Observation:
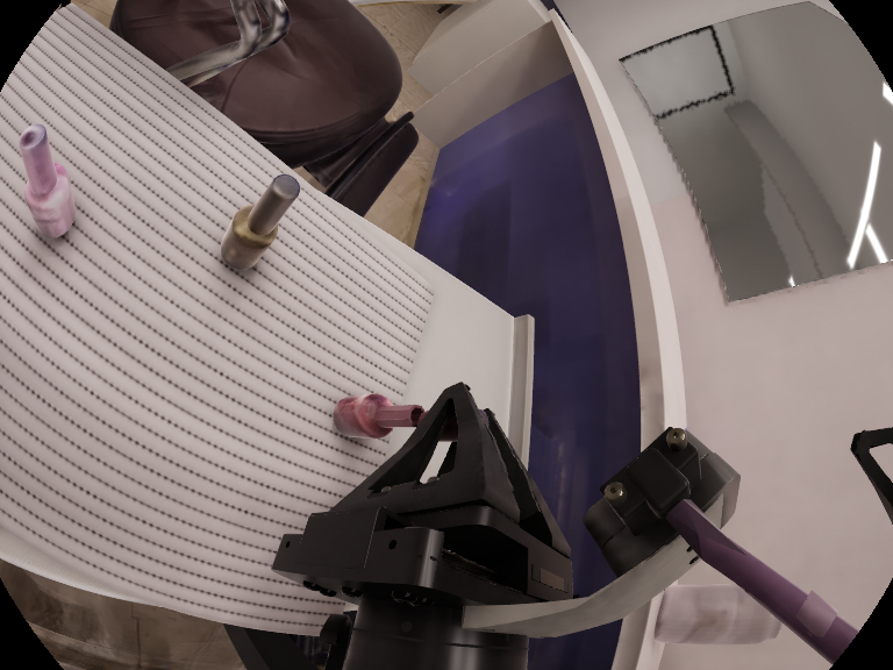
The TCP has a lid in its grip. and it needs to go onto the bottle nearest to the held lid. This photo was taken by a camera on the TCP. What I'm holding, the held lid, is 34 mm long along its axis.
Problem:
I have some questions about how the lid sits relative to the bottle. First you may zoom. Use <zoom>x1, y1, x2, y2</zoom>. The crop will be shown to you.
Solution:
<zoom>360, 340, 480, 460</zoom>
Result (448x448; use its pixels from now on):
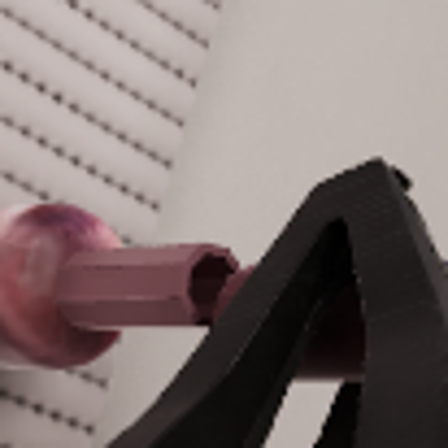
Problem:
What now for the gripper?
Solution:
Shift the lid 0.5 cm up in the image and 0.3 cm towards the camera. Then guide it straight on.
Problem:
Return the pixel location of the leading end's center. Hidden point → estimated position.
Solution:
(253, 323)
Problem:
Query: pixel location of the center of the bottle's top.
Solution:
(213, 286)
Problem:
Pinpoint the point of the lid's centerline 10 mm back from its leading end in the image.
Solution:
(305, 322)
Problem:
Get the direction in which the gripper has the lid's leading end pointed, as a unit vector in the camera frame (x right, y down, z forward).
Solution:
[-0.73, 0.19, 0.66]
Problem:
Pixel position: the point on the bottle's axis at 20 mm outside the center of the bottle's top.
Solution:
(318, 281)
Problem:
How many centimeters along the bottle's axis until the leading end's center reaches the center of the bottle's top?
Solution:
0.4 cm
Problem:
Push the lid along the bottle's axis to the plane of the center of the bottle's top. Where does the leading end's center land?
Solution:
(231, 323)
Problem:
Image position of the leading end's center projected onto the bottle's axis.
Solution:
(234, 285)
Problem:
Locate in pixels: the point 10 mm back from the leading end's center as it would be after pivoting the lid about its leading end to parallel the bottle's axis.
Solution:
(305, 322)
